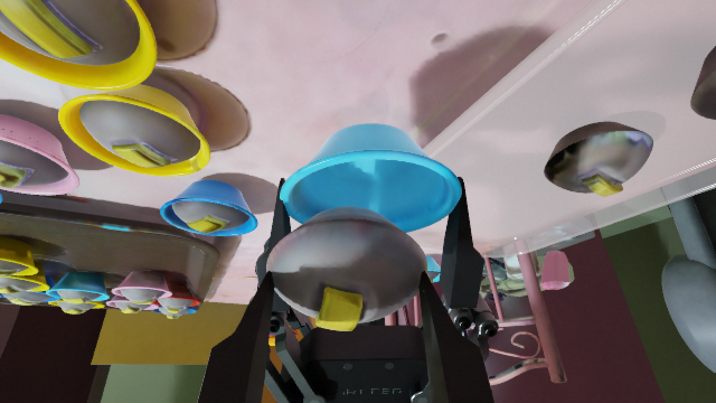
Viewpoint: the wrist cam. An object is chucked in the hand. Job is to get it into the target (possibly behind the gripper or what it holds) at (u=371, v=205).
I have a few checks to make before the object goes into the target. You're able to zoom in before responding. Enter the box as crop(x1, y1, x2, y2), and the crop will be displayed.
crop(220, 33, 590, 403)
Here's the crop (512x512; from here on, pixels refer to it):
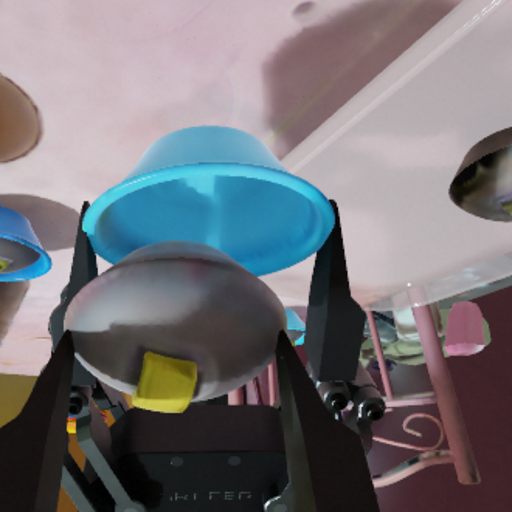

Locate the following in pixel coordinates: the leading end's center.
(178, 285)

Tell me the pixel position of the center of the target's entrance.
(209, 238)

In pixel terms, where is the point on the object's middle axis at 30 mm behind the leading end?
(177, 371)

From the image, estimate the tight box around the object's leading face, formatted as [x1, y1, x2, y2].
[110, 236, 245, 326]

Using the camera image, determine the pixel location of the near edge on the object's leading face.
(175, 236)

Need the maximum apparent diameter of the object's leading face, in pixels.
135 px

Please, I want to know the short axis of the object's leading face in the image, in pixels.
89 px

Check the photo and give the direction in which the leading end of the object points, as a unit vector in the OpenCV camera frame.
[-0.01, -0.69, 0.73]

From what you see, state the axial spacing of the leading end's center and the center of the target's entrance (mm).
12.6 mm

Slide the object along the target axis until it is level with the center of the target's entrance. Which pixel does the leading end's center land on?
(178, 249)

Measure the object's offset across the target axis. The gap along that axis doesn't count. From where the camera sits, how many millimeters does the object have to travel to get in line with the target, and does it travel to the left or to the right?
9.9 mm, to the right

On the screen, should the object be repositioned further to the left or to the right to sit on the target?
It should be repositioned further to the right.

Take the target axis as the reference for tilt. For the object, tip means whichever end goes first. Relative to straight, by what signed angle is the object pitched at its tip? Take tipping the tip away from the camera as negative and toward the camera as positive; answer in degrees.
-20°

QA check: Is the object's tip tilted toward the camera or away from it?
The tip is tilted 20° away from the camera.

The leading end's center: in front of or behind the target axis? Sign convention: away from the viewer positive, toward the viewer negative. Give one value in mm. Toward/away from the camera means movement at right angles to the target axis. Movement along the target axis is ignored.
7.3

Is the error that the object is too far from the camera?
Yes
